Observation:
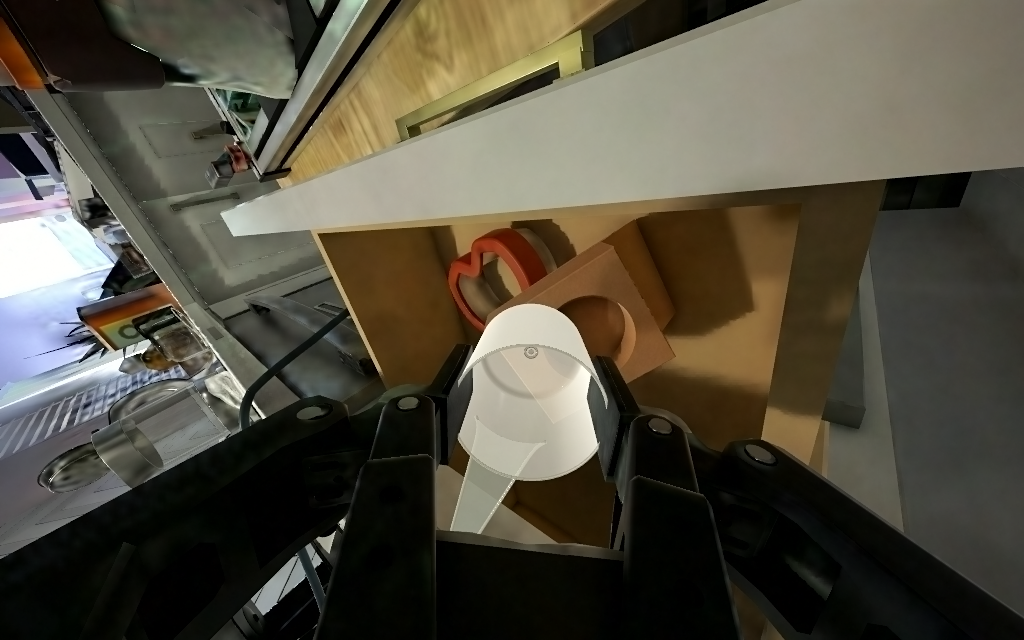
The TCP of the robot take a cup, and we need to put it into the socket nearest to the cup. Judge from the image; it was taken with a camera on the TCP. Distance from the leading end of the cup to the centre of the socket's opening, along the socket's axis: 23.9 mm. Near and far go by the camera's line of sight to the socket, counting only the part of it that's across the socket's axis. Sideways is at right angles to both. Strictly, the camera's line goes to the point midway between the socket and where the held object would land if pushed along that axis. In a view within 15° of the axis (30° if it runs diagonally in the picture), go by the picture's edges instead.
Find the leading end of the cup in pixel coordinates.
(531, 351)
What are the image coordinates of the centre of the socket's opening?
(588, 340)
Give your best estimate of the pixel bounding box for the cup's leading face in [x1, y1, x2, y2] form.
[481, 303, 581, 395]
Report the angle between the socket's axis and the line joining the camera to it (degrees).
25
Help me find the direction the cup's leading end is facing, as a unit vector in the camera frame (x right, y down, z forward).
[0.07, -0.31, 0.95]
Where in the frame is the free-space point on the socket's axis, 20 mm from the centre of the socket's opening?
(598, 356)
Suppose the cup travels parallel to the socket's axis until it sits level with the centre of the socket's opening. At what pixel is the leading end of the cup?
(528, 332)
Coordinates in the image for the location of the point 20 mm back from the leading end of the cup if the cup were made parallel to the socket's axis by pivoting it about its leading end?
(533, 372)
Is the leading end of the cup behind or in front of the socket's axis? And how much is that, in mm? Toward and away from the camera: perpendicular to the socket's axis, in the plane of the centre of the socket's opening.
15 mm in front
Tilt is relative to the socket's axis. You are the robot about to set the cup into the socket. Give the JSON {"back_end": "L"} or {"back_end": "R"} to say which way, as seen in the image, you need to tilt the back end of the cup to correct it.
{"back_end": "R"}
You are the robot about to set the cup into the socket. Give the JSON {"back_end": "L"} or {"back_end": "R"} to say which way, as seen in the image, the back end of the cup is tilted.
{"back_end": "L"}
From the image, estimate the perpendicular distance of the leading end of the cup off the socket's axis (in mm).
31
